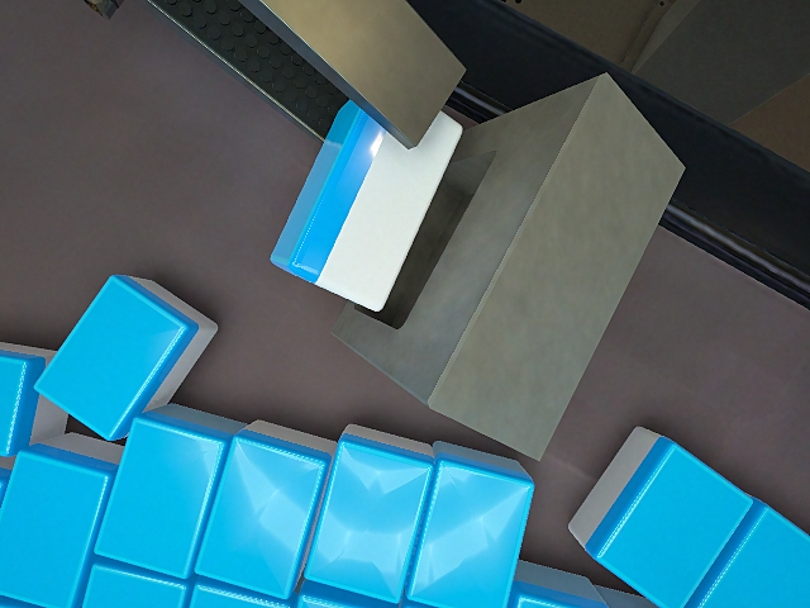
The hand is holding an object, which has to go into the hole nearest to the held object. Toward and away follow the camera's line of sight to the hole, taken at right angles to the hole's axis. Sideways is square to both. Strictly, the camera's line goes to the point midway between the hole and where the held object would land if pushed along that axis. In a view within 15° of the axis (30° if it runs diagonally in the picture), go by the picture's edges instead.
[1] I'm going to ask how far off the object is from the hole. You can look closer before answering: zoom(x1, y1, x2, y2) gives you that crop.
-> zoom(230, 80, 530, 380)
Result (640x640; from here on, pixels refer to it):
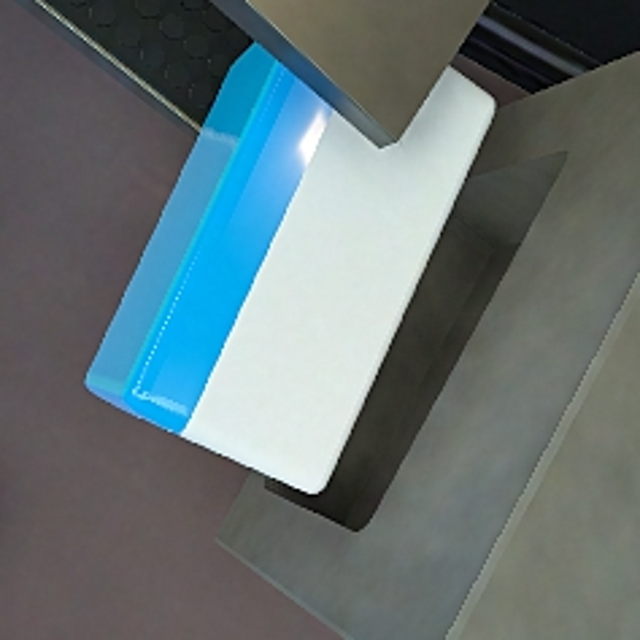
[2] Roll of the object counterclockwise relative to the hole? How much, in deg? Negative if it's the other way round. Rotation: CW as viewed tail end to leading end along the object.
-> 0
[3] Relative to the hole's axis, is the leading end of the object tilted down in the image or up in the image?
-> up
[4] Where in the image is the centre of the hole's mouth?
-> (398, 336)
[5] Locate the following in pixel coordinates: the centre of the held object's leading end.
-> (354, 302)
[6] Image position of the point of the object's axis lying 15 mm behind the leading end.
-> (256, 246)
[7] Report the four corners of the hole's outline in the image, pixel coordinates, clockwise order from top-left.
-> (425, 191), (574, 146), (362, 535), (260, 487)
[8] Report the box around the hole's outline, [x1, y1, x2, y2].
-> [260, 146, 574, 535]
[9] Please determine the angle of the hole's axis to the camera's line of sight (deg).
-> 68
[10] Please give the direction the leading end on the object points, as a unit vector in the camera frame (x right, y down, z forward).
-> [0.82, 0.39, 0.42]
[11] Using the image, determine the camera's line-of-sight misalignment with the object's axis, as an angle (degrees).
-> 71
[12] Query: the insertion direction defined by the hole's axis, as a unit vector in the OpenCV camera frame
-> [0.77, 0.47, 0.43]
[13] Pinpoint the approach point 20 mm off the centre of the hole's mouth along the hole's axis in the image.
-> (277, 252)
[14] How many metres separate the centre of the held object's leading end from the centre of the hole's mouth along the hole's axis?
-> 0.0074 m
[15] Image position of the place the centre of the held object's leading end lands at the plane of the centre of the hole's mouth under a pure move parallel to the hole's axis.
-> (396, 331)
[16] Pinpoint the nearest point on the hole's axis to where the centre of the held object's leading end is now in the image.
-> (356, 307)
